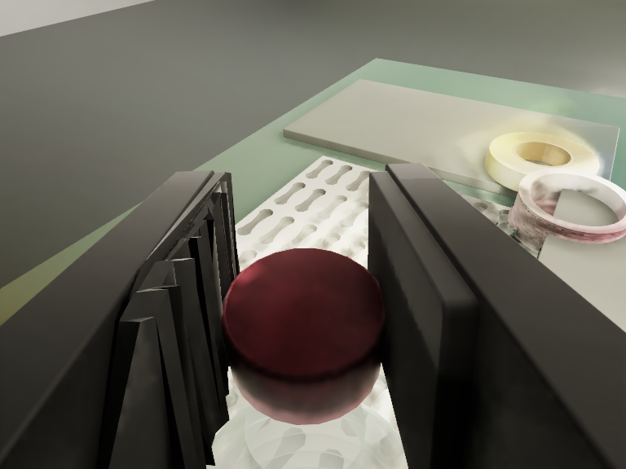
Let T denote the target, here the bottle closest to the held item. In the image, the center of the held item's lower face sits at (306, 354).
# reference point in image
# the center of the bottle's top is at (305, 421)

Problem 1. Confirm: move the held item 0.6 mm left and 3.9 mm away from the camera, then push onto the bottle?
Not yet. That move goes the wrong way. Tilt the held item's top 6 degrees away from the camera, pivoting on its lower end. Move the held item 0.6 mm left and 3.9 mm towards the camera. Then push it straight on.
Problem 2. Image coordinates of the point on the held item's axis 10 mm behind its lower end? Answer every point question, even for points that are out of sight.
(304, 319)
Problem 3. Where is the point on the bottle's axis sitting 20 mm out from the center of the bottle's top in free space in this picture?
(302, 350)
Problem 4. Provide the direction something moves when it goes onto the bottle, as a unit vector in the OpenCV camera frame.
[0.01, 0.80, 0.61]
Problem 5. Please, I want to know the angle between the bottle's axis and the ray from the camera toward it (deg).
31 degrees
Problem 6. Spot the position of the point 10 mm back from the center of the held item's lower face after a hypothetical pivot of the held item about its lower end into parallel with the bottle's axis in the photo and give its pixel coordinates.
(304, 313)
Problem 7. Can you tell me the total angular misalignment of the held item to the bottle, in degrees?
6 degrees
